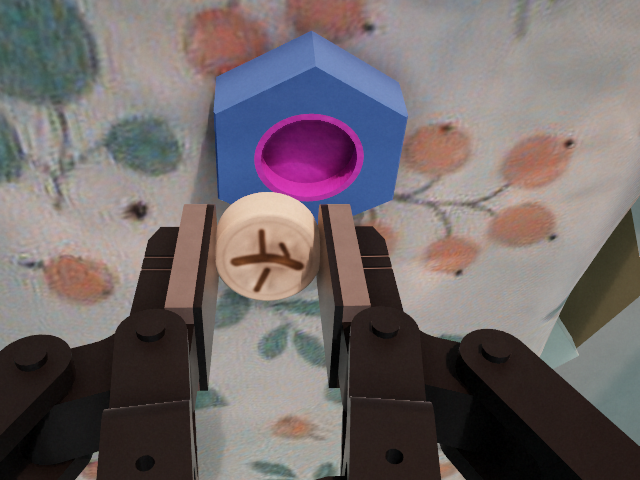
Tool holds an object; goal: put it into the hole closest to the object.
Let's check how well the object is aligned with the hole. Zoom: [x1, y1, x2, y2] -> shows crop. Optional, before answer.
[70, 50, 430, 410]
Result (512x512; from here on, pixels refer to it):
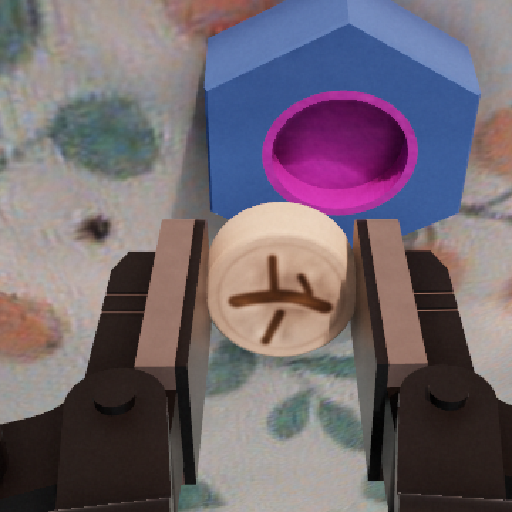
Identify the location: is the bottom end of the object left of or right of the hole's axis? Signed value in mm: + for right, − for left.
-12
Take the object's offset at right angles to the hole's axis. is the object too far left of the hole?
yes
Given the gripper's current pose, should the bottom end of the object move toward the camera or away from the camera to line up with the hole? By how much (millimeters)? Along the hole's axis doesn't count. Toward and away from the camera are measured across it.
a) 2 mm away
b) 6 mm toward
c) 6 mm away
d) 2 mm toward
a
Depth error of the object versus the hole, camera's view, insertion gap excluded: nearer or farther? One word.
nearer
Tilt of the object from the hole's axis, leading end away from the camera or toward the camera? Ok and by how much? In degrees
Away, 12°
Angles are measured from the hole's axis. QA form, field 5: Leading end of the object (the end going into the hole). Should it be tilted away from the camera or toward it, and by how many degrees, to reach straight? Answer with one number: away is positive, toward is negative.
-12°
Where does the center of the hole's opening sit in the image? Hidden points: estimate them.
[340, 156]
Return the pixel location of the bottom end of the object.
[281, 264]
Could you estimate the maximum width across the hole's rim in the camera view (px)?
136 px
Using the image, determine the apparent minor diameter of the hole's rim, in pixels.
108 px
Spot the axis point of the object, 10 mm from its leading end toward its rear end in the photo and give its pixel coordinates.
[281, 297]
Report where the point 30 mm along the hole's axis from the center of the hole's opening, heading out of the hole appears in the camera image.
[349, 264]
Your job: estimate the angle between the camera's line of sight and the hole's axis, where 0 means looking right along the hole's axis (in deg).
38°
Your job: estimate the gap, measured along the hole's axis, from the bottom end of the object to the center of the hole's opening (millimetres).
31 mm
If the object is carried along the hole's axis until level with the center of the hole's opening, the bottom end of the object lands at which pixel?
[279, 150]
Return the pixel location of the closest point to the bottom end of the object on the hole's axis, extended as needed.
[350, 270]
